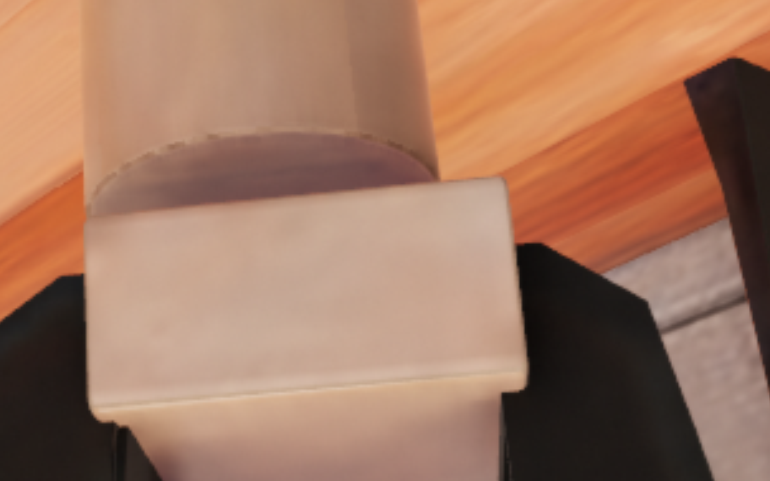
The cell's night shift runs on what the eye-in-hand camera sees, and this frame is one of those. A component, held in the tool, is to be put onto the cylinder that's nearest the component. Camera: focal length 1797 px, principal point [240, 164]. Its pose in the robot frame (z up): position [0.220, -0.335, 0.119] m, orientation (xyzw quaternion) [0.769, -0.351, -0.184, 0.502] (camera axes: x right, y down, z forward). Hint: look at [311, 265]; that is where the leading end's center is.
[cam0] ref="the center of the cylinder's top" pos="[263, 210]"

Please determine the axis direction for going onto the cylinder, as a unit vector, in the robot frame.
[0.00, 0.00, -1.00]

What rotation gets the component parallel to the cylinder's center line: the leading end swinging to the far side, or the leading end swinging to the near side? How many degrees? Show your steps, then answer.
Leading end at [311, 265]
10 mm back along its center line: [319, 390]
If it were straight, that would be at [322, 389]
The difference has a component of 0.3 px to the far side
At about 4.19 px/mm, that's 0.3 / 4.19 = 0.1 mm
Its tail end leans asin(0.1 / 10) = 1° that way, so its leading end points to the near side
=> far side, 1°

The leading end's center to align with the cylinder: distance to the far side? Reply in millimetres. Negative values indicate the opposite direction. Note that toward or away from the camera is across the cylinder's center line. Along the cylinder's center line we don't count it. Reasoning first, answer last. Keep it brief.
Leading end at [311, 265], cylinder at [263, 210]
Gap along the axis ≈ 7.3 mm
Pushed straight on, it lands at [303, 179]
Its miss has a component of 27.3 px to the near side
Scale that way ≈ 5.14 px/mm
Offset = 27.3 / 5.14 = 5.3 mm
=> 5.3

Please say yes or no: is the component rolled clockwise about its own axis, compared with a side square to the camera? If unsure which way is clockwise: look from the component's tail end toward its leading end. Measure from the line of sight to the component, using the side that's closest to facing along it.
no

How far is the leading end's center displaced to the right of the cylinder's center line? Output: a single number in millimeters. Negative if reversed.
3.4

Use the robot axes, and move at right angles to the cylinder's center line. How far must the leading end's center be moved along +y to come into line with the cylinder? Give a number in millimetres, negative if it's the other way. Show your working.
Move right ≈ -3.4 mm, along [0.73, -0.69, 0.00]
Move to the far side ≈ 5.3 mm, along [-0.69, -0.73, 0.00]
y: -3.4 × -0.69 + 5.3 × -0.73 = -1.5 mm
=> -1.5

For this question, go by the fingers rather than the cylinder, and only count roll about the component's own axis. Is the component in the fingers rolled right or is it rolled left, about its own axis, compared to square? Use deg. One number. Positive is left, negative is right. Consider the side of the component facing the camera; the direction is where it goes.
1

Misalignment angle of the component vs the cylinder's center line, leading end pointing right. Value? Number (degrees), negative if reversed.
1

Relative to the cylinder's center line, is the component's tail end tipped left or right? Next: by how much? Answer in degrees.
left, 1°

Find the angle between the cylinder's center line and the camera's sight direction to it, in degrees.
66°

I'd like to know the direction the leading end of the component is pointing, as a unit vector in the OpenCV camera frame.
[-0.05, -0.91, 0.42]
